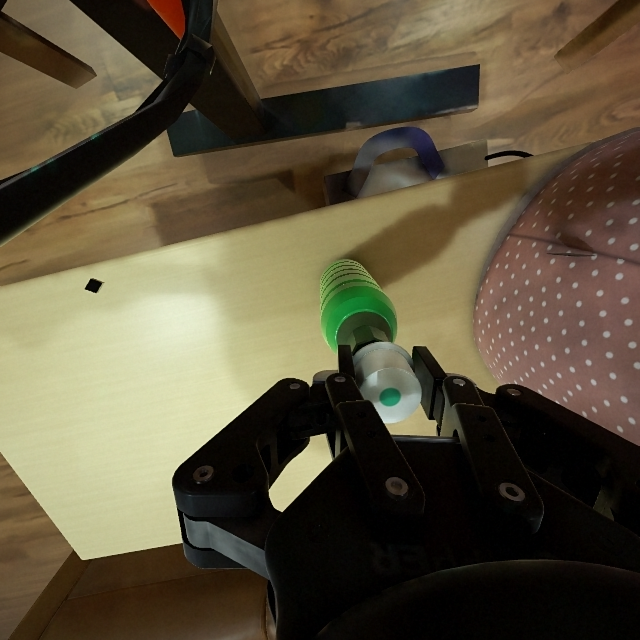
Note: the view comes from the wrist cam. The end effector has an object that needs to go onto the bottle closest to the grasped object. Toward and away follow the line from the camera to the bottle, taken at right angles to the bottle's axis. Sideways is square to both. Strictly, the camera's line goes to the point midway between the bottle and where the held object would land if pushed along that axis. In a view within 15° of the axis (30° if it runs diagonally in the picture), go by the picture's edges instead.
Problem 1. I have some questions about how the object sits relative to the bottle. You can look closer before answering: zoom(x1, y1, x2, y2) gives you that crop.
zoom(300, 310, 420, 430)
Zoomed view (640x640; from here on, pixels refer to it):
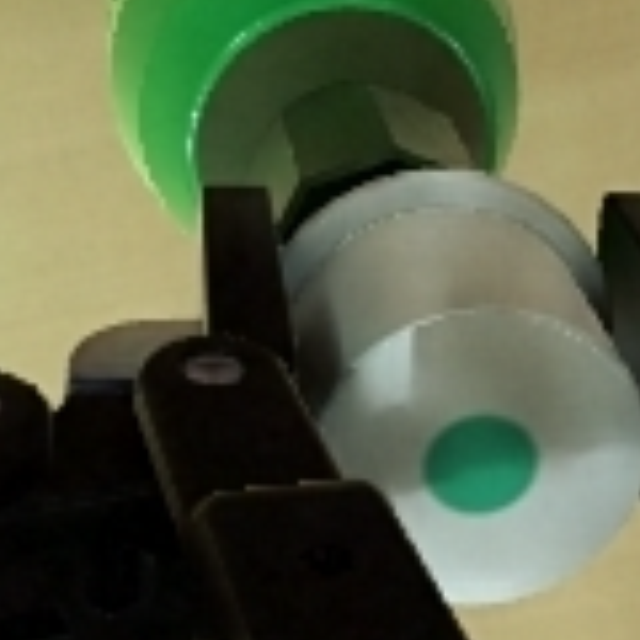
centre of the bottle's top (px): (383, 265)
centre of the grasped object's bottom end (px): (428, 331)
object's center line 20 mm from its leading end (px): (473, 443)
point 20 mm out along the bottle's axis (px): (417, 356)
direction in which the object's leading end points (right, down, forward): [-0.01, -0.33, 0.94]
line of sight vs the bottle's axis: 29°
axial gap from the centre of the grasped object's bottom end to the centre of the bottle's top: 22.2 mm
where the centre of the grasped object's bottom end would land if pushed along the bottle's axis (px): (389, 233)
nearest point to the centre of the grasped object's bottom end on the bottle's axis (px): (421, 367)
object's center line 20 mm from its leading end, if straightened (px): (474, 445)
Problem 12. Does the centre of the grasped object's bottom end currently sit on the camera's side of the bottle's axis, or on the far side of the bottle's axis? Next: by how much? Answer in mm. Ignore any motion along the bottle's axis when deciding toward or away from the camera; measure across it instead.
camera's side, 3.7 mm
